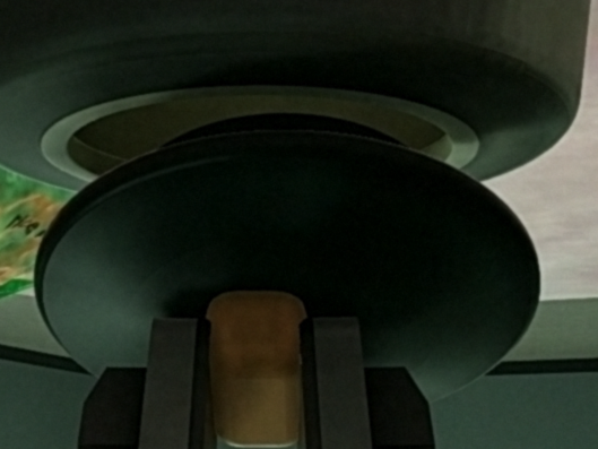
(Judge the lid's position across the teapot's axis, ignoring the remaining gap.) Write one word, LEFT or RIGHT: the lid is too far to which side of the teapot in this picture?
RIGHT
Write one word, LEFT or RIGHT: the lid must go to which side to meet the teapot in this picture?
LEFT
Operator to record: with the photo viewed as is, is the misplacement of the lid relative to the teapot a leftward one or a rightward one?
Rightward
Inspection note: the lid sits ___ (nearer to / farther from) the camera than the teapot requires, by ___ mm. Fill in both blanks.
Nearer to, 9.9 mm
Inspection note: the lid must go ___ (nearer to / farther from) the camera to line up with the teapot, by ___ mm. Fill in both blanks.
Farther from, 9.9 mm
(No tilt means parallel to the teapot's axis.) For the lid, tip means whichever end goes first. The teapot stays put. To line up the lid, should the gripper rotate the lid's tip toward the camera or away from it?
Rotate the tip 24° toward the camera.
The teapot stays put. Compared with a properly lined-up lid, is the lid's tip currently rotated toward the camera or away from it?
The tip is rotated 24° away from the camera.
